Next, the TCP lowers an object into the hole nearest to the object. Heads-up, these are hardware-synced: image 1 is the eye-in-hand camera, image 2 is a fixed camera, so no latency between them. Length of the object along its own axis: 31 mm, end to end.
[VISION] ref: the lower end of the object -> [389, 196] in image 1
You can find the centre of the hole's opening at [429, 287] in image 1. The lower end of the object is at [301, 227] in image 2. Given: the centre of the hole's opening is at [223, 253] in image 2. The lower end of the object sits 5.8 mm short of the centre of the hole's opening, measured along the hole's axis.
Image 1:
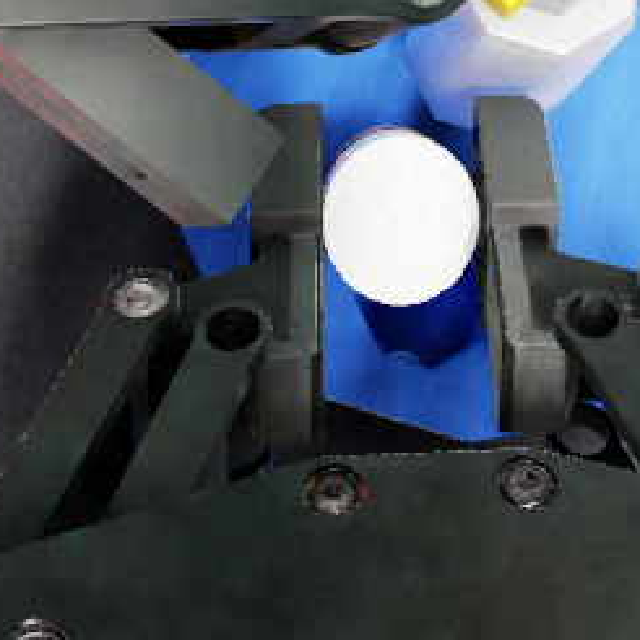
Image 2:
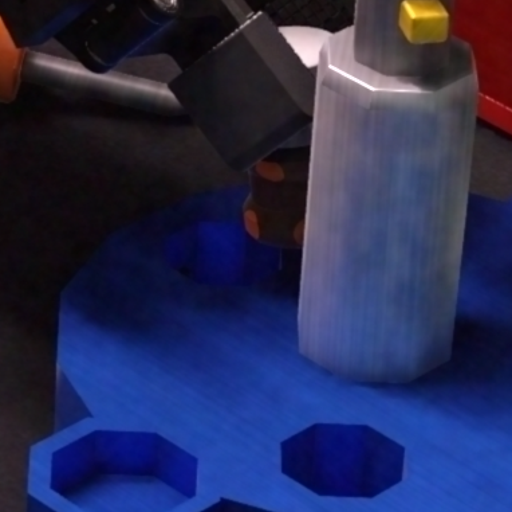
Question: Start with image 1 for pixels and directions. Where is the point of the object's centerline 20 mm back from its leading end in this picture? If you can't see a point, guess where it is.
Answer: [396, 210]

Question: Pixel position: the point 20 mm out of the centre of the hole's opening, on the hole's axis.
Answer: [444, 276]

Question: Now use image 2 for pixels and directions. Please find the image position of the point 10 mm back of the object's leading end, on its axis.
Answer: [295, 170]

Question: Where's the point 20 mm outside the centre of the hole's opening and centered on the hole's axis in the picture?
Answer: [230, 146]

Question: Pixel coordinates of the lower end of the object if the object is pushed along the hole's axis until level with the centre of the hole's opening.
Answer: [299, 257]

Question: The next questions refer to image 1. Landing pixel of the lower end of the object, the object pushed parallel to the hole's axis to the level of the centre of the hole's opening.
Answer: [386, 202]

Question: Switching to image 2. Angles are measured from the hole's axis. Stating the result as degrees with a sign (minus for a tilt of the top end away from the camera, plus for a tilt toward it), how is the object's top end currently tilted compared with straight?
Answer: -6.4°

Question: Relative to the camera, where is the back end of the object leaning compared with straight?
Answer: Away from the camera

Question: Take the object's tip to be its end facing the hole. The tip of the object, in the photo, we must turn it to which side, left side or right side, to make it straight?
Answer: left

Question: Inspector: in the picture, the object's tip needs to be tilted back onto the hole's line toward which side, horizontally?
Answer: Left

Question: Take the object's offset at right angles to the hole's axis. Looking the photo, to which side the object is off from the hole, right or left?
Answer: Right

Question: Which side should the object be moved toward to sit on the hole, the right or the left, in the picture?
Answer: left
